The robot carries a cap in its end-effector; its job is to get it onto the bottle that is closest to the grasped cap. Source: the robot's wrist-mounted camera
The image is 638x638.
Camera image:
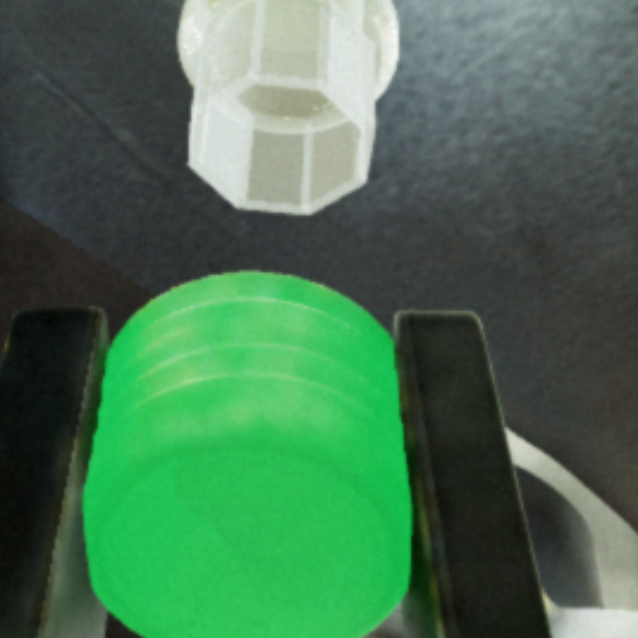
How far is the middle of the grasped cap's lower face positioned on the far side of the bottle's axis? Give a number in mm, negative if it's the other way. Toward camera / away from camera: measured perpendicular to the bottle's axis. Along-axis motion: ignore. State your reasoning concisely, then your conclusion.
Leading end at (255, 382), bottle at (280, 146)
Gap along the axis ≈ 31.2 mm
Pushed straight on, it lands at (275, 134)
Its miss has a component of 12.0 px toward the camera
Scale that way ≈ 7.27 px/mm
Offset = 12.0 / 7.27 = 1.7 mm
Answer: -1.7

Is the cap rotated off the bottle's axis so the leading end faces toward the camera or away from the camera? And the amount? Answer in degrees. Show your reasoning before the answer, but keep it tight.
If it were straight, the cap would be seen about 52° from end-on
It's seen about 42° from end-on
Its tail end leans 52 - 42 = 10° toward the camera, so its leading end points away from the camera
Answer: Away, 10 deg
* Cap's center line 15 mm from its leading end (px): (247, 526)
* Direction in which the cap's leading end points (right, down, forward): [0.03, -0.44, 0.90]
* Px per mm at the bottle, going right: 9.7
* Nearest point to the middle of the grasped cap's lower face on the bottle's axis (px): (261, 395)
